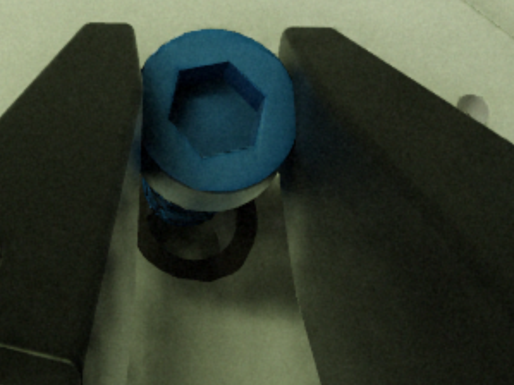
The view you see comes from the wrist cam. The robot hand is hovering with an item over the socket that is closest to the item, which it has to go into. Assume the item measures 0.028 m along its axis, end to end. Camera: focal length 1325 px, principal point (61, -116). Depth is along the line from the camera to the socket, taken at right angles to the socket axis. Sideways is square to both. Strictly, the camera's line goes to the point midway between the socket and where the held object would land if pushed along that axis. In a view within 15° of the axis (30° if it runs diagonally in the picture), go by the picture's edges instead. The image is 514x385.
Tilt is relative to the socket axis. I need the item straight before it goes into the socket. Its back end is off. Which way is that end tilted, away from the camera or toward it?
Toward the camera.

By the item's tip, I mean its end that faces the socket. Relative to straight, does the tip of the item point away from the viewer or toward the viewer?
away

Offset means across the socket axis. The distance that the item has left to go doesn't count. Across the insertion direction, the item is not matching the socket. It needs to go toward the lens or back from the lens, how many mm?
Toward the lens, 2 mm.

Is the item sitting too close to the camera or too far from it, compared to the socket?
Too far

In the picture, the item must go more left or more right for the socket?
More right
